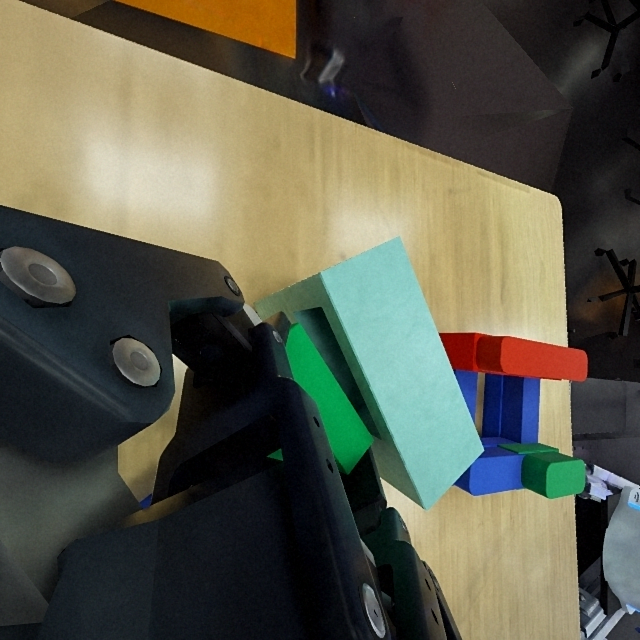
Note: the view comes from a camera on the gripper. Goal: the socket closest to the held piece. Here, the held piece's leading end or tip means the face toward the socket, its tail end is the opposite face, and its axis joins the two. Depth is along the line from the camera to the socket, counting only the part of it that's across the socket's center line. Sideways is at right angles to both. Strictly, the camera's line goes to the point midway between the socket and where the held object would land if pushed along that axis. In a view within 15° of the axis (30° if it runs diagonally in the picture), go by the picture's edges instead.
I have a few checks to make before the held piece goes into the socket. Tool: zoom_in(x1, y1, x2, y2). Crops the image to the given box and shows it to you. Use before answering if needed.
zoom_in(200, 200, 490, 490)
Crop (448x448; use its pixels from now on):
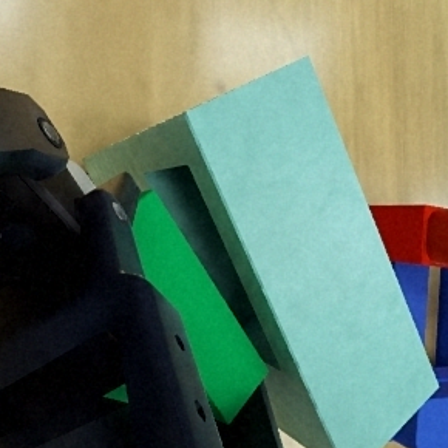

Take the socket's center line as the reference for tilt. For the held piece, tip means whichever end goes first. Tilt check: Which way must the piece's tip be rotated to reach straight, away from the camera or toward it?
The tip must be rotated 7° toward the camera.

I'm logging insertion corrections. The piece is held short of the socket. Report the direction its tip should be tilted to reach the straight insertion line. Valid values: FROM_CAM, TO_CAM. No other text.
TO_CAM

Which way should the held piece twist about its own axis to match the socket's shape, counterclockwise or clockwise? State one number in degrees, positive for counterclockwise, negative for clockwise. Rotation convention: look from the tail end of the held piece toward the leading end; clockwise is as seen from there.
-1

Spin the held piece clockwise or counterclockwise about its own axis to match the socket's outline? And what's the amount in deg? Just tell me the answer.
Clockwise, 1°

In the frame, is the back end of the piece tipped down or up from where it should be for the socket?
down

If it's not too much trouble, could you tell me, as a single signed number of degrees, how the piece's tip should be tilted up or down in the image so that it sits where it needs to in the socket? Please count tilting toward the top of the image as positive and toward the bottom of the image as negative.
-10°

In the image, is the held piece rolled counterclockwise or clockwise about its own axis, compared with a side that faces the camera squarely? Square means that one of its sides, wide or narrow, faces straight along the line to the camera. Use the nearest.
Clockwise
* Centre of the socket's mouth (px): (207, 265)
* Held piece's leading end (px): (183, 282)
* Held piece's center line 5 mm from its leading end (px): (172, 293)
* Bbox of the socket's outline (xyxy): [143, 164, 282, 371]
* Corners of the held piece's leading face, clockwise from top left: (105, 201), (153, 188), (270, 372), (206, 353)
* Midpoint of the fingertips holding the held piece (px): (166, 289)
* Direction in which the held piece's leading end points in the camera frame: [0.66, -0.53, 0.53]
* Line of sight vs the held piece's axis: 66°
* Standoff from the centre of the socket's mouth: 10.3 mm
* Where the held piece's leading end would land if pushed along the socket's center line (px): (210, 265)
